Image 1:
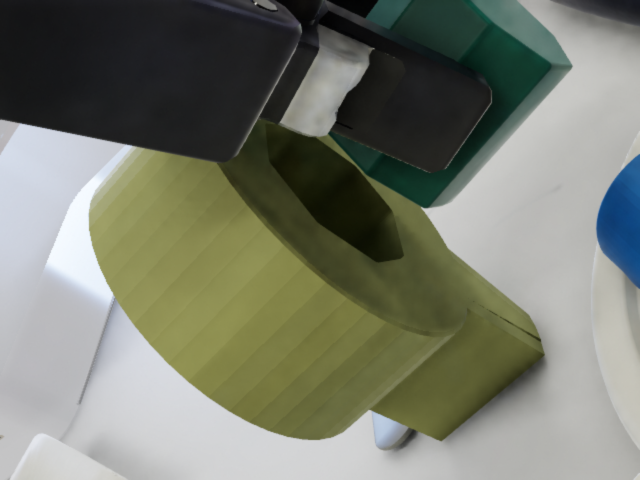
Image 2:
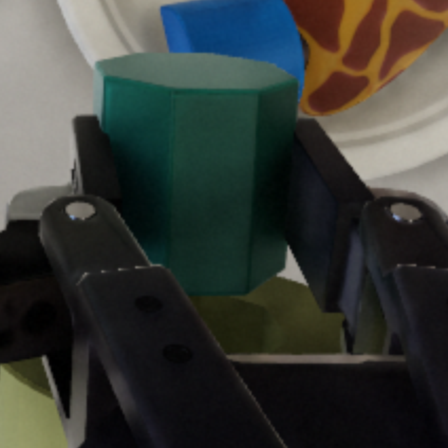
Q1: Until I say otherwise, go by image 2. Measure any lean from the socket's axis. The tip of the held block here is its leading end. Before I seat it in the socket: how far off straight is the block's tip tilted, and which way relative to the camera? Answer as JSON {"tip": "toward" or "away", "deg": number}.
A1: {"tip": "away", "deg": 5.1}

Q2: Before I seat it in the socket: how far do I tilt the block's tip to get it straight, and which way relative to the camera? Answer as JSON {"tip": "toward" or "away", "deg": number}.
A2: {"tip": "toward", "deg": 5.1}

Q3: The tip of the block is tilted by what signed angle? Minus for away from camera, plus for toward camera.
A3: -5.1°
